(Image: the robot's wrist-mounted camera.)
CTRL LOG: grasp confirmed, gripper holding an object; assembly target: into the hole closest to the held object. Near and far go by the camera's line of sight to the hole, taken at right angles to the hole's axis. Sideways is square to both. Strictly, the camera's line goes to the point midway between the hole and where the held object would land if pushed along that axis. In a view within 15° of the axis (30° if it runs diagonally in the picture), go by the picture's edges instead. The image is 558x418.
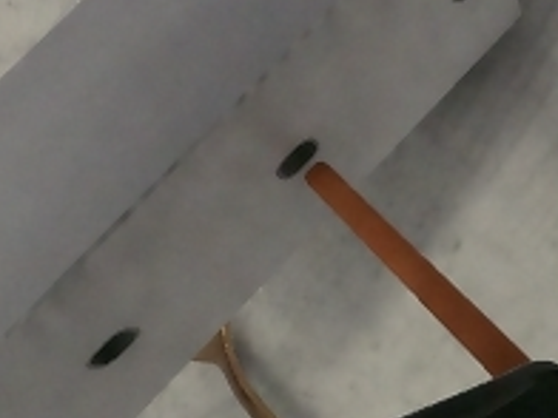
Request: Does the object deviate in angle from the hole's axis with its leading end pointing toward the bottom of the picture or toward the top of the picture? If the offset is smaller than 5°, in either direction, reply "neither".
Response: neither

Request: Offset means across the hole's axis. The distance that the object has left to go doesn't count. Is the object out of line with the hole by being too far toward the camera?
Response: No

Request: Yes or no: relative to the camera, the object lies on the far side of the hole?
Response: Yes
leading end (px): (313, 169)
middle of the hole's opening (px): (298, 159)
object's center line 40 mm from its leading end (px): (484, 340)
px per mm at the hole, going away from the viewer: 2.4
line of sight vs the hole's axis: 67°
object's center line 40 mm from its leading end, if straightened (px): (486, 338)
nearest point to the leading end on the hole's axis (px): (307, 168)
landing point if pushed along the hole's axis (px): (304, 160)
